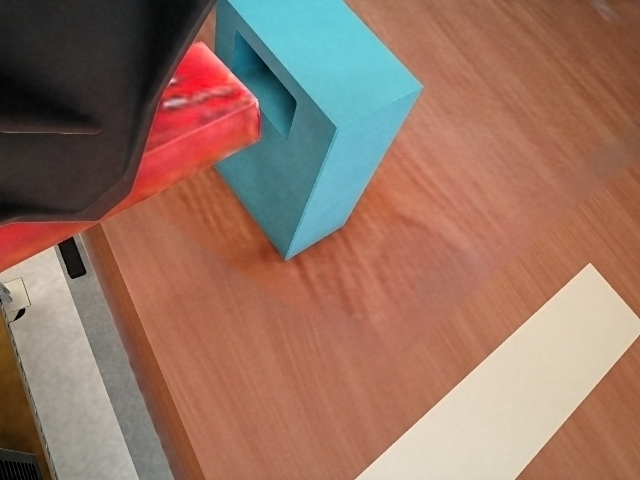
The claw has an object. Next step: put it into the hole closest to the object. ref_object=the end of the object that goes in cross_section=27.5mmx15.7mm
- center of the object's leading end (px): [232, 90]
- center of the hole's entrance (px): [262, 86]
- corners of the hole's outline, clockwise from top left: [235, 28], [297, 101], [287, 141], [231, 74]
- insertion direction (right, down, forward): [0.77, -0.47, 0.44]
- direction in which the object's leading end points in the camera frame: [0.78, -0.50, 0.37]
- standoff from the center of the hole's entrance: 8.9 mm
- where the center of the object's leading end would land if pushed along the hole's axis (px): [259, 79]

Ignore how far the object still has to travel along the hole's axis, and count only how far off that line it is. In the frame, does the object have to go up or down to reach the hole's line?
It has to go down in the frame.

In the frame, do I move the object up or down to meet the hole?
down

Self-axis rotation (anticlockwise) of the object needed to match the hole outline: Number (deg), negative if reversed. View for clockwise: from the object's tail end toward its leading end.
-8

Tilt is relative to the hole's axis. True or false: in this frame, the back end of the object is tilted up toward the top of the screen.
False

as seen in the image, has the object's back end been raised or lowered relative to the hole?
it's been lowered.

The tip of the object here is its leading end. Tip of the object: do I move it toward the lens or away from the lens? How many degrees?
Away from the lens, 3°

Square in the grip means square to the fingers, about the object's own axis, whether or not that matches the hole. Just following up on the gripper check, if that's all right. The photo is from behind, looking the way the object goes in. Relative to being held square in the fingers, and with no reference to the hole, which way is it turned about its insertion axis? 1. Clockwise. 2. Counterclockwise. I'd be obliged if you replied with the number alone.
2

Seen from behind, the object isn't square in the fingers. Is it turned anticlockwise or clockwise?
anticlockwise
